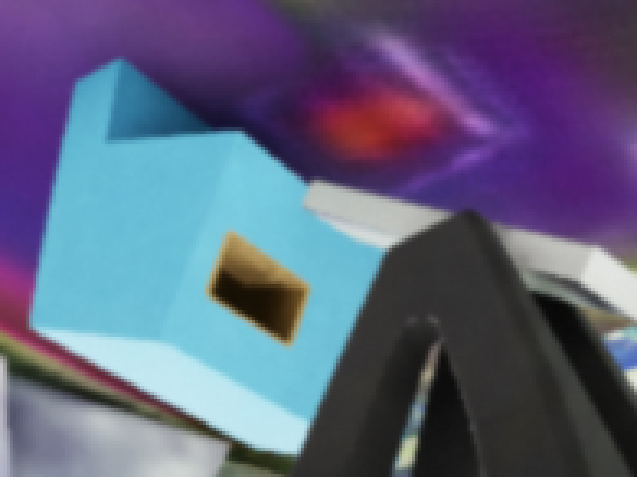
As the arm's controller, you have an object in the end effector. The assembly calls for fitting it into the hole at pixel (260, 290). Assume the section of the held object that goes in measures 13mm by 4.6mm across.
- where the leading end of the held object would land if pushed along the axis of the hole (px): (275, 212)

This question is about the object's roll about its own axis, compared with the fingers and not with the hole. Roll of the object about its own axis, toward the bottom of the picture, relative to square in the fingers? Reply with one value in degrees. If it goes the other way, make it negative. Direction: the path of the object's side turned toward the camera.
2

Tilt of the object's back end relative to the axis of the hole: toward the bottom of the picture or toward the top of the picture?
down

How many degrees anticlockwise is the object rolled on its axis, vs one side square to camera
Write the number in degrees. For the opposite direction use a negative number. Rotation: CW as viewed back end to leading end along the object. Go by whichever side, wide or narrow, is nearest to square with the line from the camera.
-13

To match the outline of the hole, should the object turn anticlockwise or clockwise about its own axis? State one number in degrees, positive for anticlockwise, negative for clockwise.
-4
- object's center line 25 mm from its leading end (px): (448, 241)
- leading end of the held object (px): (337, 211)
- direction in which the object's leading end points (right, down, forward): [-0.75, -0.14, 0.65]

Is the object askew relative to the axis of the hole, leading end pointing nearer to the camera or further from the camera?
further

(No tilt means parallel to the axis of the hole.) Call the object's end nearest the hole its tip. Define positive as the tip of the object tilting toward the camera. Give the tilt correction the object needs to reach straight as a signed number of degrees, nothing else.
10

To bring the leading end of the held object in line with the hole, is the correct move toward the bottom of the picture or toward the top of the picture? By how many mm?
12.2 mm down

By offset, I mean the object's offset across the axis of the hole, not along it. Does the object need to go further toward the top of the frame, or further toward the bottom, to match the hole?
Further toward the bottom

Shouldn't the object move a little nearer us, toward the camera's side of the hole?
Yes

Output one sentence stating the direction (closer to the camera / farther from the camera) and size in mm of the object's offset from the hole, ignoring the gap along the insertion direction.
The object is 3.1 mm farther from the camera.
